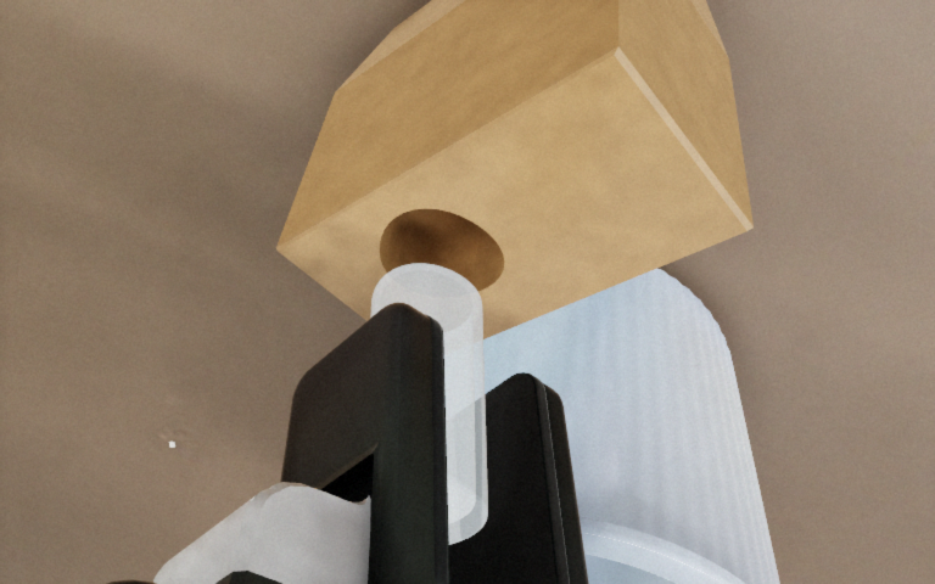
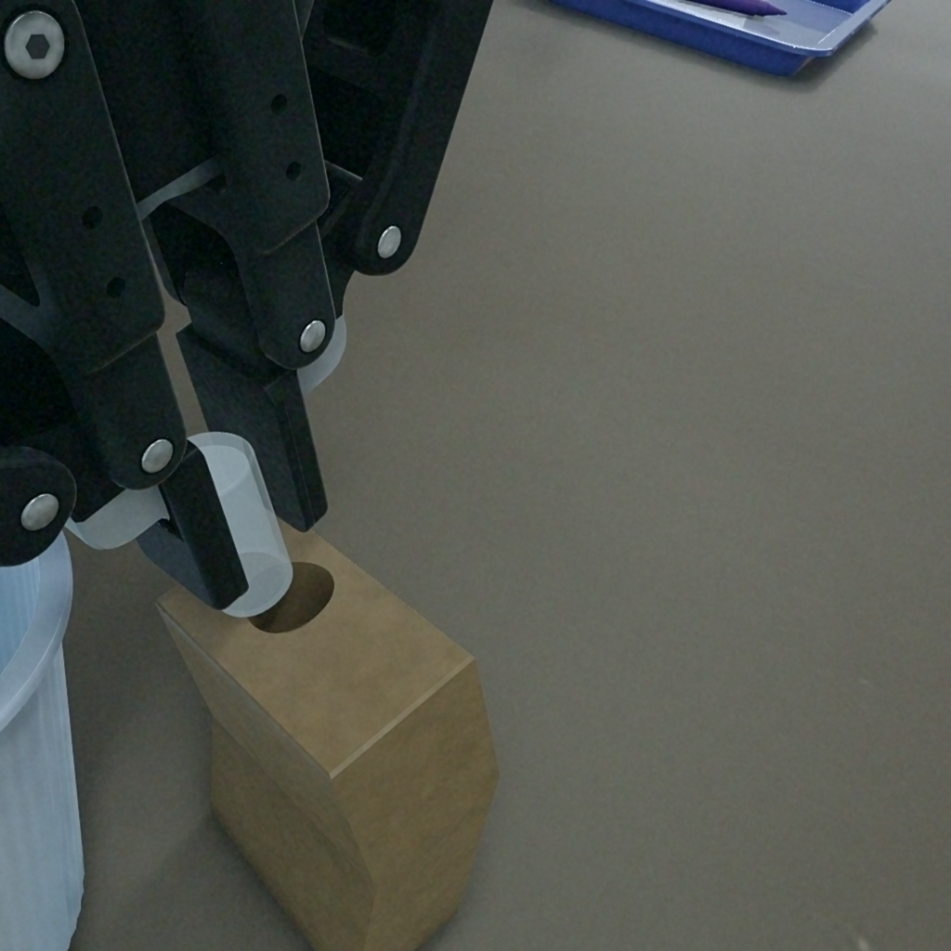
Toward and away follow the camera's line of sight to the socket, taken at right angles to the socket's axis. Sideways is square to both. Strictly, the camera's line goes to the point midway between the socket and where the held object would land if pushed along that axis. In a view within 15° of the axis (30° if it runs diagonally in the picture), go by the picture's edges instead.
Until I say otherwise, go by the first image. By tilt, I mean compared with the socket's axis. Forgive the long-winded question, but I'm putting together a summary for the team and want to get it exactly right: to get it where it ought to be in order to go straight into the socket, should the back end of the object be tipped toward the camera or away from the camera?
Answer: Away
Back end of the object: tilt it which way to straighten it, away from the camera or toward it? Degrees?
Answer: Away from the camera, 6°
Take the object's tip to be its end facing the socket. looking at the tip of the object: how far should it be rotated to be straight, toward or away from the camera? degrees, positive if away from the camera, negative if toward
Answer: -6°
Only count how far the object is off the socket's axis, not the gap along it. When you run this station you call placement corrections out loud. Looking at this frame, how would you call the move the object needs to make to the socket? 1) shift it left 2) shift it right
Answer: 2
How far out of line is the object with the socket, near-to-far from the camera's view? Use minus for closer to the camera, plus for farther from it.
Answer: +7 mm
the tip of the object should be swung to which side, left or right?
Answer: right
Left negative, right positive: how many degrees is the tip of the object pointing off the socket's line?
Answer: -8°
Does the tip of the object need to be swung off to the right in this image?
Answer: Yes.
